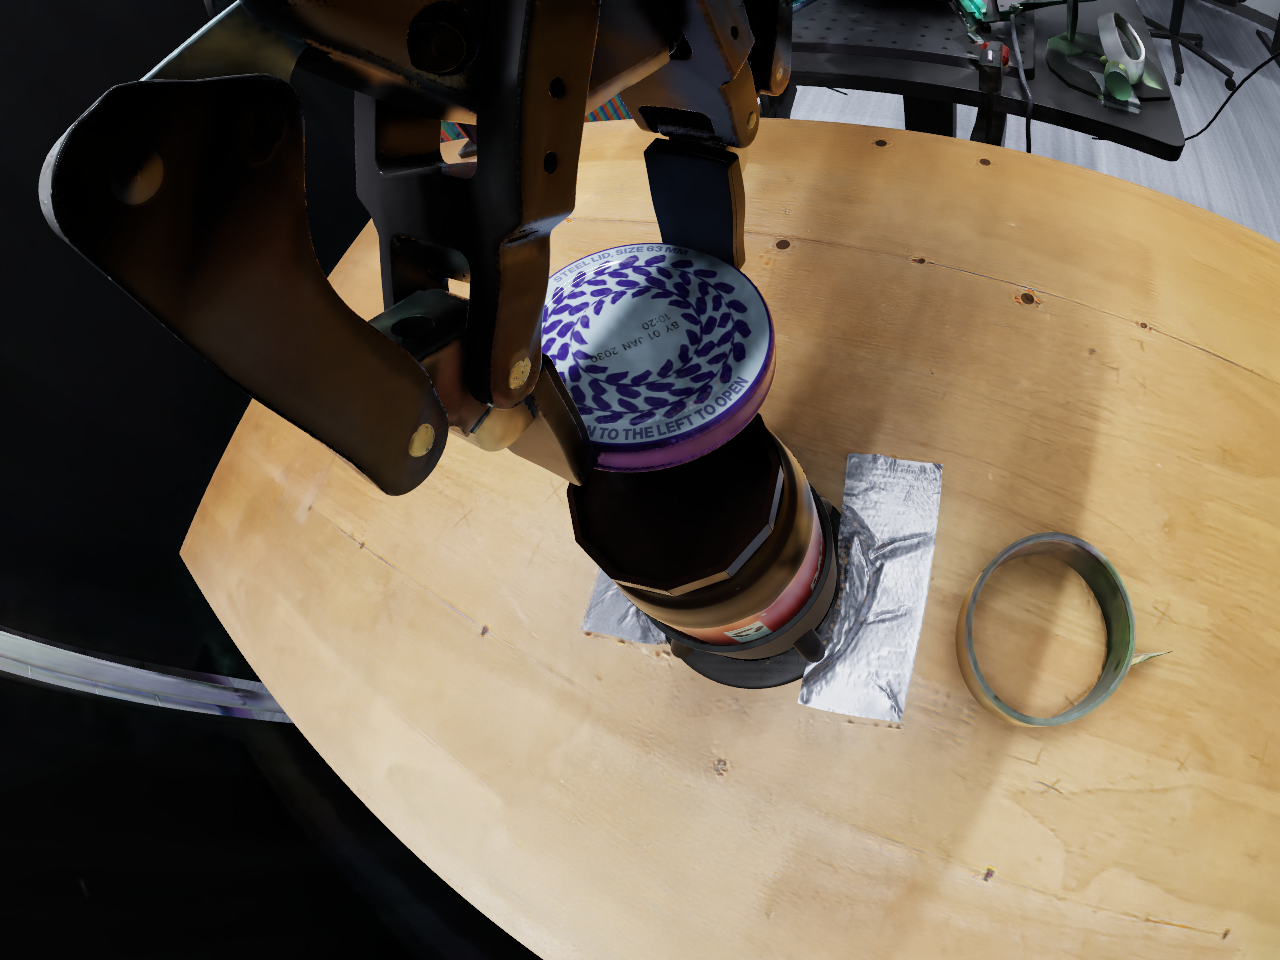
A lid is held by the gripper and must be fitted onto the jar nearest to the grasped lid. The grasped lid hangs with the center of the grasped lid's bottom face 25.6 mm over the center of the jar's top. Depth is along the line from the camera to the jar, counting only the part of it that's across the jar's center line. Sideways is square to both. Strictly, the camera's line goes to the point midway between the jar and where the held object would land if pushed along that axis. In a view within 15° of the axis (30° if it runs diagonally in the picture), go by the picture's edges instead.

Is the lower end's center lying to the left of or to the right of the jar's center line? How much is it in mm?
Right, 13.3 mm

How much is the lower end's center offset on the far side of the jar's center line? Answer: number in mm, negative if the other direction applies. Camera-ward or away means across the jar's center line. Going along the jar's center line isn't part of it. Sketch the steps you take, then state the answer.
Lower end at [640, 353], jar at [667, 478]
Gap along the axis ≈ 25.6 mm
Pushed straight on, it lands at [672, 403]
Its miss has a component of 57.6 px further from the camera
Scale that way ≈ 3.08 px/mm
Offset = 57.6 / 3.08 = 18.7 mm
=> +18.7

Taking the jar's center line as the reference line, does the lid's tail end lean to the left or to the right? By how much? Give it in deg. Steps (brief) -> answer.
Lower end at [640, 353]
10 mm back along its center line: [634, 326]
If it were straight, that would be at [624, 330]
The difference has a component of 9.7 px to the right
At about 4.27 px/mm, that's 9.7 / 4.27 = 2.3 mm
Its tail end leans asin(2.3 / 10) = 13° that way, so its lower end points to the left
=> Right, 13 degrees
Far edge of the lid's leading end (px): [583, 280]
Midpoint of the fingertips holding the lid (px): [641, 364]
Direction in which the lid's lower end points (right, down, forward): [0.13, 0.45, 0.88]
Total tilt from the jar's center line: 14 degrees
